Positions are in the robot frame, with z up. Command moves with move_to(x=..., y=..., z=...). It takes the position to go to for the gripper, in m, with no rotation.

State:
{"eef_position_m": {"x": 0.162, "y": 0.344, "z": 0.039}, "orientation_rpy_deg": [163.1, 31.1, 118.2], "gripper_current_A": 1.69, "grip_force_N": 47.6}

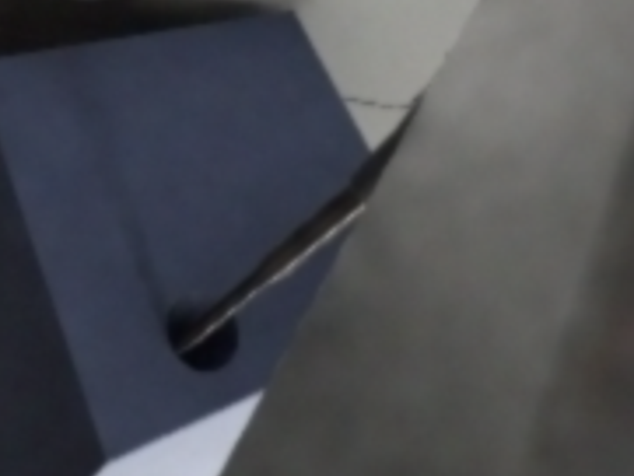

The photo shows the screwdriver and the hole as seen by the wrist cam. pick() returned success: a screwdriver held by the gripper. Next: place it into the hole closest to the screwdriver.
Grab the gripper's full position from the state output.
{"x": 0.162, "y": 0.344, "z": 0.039}
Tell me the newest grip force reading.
47.6 N
